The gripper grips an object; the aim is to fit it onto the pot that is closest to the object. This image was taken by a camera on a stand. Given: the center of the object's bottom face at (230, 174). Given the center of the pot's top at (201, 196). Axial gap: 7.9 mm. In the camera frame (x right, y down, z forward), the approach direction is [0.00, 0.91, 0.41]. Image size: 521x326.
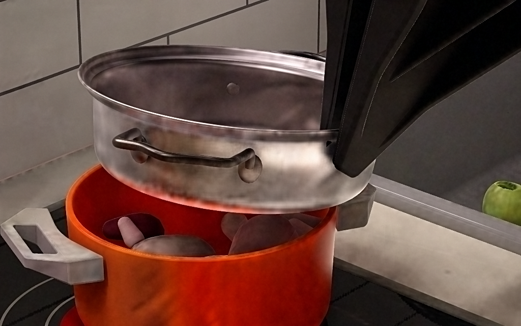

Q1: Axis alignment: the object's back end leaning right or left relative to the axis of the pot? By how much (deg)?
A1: Right, 6°

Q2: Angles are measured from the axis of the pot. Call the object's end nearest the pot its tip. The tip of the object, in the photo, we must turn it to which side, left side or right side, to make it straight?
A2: right

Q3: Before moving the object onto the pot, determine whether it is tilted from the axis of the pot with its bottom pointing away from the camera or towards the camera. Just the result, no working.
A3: Towards

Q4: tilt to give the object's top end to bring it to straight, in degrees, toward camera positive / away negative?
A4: +7°

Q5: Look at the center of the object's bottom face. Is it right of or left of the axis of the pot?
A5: Right

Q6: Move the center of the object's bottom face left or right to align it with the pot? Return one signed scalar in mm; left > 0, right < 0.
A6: 9

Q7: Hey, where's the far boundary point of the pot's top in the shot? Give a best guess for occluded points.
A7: (202, 141)

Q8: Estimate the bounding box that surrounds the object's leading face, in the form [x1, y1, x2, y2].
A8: [101, 136, 358, 218]

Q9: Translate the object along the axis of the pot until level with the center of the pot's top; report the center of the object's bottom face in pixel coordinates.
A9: (230, 198)

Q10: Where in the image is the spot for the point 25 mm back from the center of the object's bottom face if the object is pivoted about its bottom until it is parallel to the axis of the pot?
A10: (230, 98)
